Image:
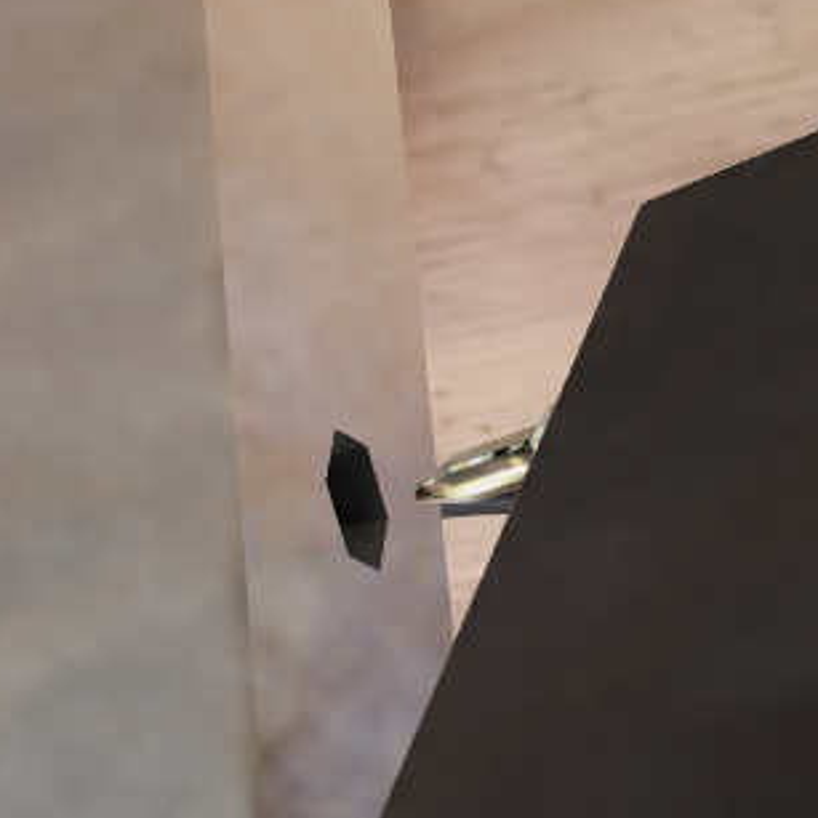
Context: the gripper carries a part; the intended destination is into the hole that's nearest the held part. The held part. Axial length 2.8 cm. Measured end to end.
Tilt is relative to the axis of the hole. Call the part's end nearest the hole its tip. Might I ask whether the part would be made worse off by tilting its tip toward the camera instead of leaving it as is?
No
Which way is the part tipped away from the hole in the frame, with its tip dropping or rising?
dropping
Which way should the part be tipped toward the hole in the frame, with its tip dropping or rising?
rising
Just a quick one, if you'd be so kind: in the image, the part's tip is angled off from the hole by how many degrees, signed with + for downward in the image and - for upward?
+5°
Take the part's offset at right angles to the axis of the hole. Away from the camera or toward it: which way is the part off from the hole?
away
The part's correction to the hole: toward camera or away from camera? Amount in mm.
Toward camera, 1 mm.
